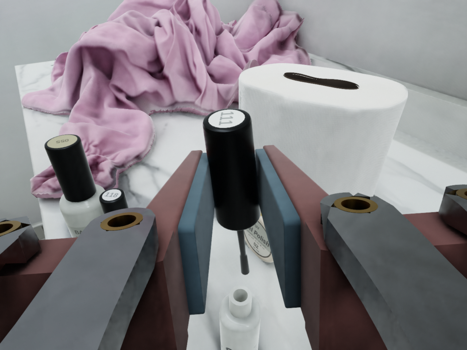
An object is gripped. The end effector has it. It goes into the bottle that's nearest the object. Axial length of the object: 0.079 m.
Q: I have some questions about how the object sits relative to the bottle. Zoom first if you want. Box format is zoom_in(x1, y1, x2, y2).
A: zoom_in(190, 240, 290, 340)
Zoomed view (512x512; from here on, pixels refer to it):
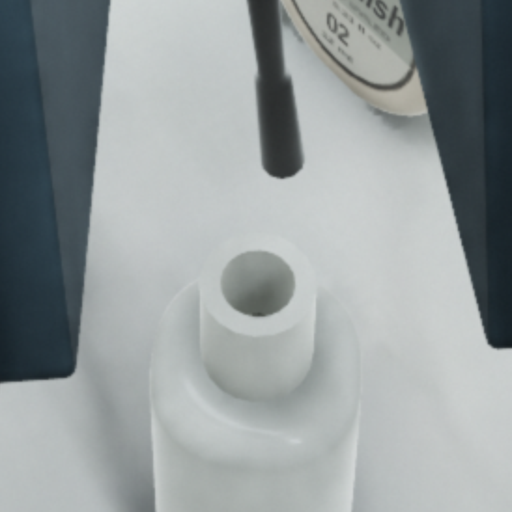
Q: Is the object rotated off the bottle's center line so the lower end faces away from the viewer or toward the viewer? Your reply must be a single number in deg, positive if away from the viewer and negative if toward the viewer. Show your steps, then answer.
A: If it were straight, the object would be seen about 38° from end-on
It's seen about 34° from end-on
Its rear end leans 38 - 34 = 4° toward the viewer, so its lower end points away from the viewer
Final answer: 4
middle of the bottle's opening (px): [257, 283]
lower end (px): [282, 159]
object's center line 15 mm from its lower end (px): [270, 55]
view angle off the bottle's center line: 34°
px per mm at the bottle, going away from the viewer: 9.3
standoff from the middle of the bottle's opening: 18.0 mm
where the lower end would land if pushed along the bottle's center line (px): [279, 279]
